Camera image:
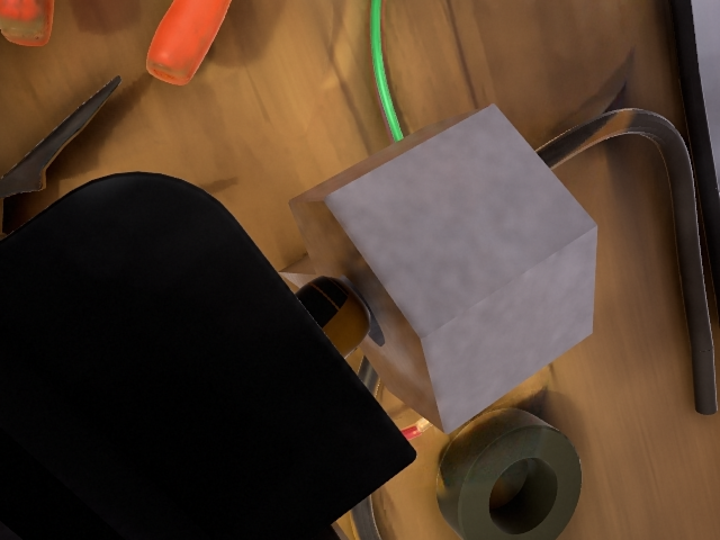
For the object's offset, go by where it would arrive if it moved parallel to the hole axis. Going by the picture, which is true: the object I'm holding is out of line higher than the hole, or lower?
higher
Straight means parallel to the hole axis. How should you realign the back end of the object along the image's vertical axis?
Tilt it up
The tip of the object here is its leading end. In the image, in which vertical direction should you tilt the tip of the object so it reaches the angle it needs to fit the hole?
Down
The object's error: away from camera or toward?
Toward the camera.
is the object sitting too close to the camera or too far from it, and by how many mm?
too close to the camera, 5 mm
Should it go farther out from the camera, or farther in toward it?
Farther out from the camera, 5 mm.
